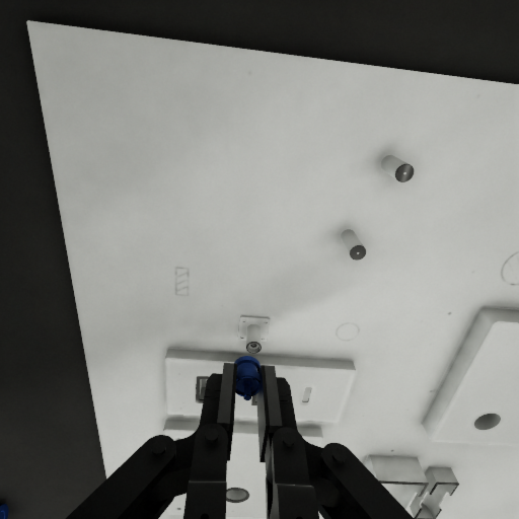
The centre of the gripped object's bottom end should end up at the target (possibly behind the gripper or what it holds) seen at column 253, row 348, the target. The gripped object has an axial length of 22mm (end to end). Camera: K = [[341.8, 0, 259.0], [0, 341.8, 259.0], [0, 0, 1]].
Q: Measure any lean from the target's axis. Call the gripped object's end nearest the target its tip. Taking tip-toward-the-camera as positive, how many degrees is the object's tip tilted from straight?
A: -7 degrees

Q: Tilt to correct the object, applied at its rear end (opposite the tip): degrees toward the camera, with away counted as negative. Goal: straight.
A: -7°

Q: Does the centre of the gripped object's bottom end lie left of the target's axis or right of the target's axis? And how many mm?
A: left, 4 mm

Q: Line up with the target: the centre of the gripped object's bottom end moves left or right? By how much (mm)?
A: right, 4 mm

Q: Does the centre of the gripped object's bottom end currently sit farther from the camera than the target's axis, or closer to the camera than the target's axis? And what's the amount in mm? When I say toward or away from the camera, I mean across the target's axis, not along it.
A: farther, 3 mm

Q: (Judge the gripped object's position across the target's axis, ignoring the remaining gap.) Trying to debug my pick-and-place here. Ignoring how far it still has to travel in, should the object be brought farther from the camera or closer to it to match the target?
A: Closer

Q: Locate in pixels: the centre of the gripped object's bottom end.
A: (246, 366)

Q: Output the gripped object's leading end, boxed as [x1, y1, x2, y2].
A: [233, 355, 260, 377]

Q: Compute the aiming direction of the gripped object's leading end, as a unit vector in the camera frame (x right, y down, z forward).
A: [-0.04, -0.36, 0.93]

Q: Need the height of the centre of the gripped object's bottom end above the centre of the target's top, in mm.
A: 10 mm

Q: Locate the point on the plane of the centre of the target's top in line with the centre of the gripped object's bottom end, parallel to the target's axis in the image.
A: (247, 352)
